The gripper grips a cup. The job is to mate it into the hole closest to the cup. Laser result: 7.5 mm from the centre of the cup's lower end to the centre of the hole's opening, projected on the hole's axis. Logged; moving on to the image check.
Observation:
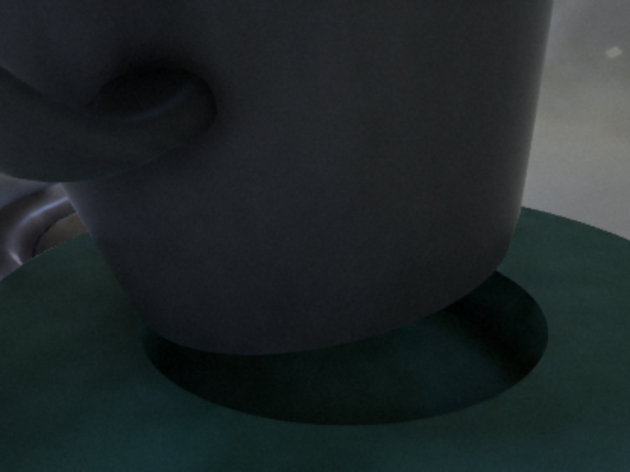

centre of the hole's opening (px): [339, 314]
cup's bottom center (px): [319, 264]
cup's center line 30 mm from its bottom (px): [280, 61]
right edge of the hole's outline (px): [544, 315]
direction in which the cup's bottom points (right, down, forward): [0.23, 0.81, 0.55]
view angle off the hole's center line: 63.5°
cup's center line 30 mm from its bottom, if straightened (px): [322, 56]
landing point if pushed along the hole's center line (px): [319, 308]

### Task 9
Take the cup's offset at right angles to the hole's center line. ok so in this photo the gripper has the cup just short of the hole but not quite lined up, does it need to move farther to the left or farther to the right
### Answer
farther to the right

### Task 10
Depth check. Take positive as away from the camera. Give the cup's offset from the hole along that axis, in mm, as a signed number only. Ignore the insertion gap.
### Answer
+1.9

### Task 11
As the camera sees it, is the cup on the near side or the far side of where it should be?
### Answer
the far side

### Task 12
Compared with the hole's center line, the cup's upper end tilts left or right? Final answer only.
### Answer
left

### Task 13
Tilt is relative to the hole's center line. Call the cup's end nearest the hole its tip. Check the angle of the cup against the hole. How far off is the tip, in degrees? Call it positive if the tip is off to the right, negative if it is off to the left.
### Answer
+11.1°
